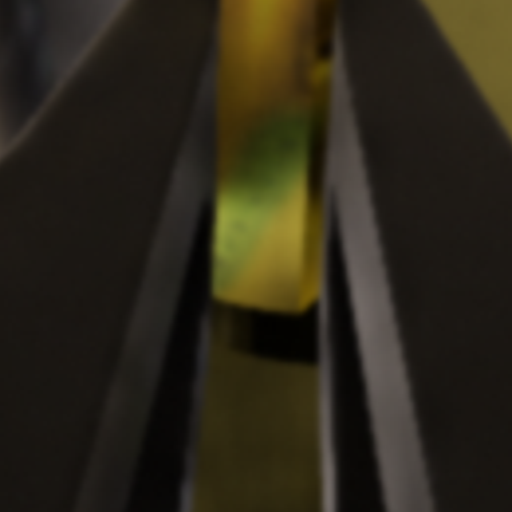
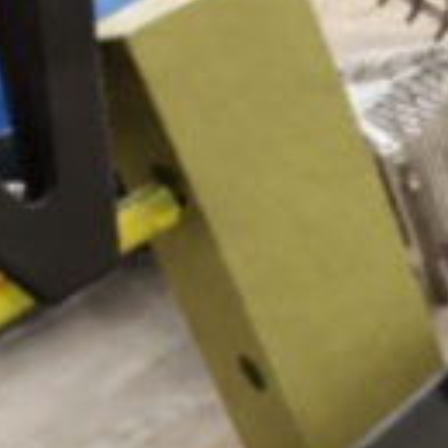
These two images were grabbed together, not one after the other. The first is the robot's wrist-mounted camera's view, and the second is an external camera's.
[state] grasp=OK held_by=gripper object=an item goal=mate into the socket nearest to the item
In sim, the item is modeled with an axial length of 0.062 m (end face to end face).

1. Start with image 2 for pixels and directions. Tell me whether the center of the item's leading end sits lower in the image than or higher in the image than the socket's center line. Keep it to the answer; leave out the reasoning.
lower

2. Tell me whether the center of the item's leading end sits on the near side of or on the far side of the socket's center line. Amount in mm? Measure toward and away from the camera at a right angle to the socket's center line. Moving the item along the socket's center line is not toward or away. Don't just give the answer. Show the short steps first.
Image 2: leading end at (168, 199), socket at (169, 185)
Image 1: leading end at (265, 280), socket at (288, 317)
Let g be the gap along the axis, d the offset away from image 2's camera, and s the offset downward in image 2
s ≈ 1.8 mm
In image 2 it looks 1.3 mm out along the axis: 0.93 g + 0.37 d = 1.3
In image 1 it looks -1.6 mm across the axis (right is positive): 0.99 d - 0.14 s = -1.6
Solving: g = 1.9 mm, d = -1.4 mm
Final answer: 1.4 mm to the near side

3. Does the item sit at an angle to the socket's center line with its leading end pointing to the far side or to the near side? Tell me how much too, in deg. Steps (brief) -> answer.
If it were straight, the item would be seen about 69° from end-on
It's seen about 69° from end-on
Its back end leans 69 - 69 = 0°
Final answer: 0°

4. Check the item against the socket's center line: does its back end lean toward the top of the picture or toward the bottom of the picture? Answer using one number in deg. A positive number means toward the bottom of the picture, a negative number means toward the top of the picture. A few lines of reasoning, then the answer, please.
Leading end at (168, 199)
30 mm back along its center line: (10, 289)
If it were straight, that would be at (13, 293)
The difference has a component of 4.2 px toward the top of the picture
At about 6.48 px/mm, that's 4.2 / 6.48 = 0.6 mm
Its back end leans asin(0.6 / 30) = 1° that way, so its leading end points toward the bottom of the picture
Final answer: -1
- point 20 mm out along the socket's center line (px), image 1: (296, 115)
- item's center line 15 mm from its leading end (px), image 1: (271, 132)
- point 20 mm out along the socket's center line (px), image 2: (69, 246)
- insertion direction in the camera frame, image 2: [0.84, -0.48, 0.26]
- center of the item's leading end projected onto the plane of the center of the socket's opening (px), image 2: (177, 193)
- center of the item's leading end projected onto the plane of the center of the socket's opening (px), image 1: (265, 298)
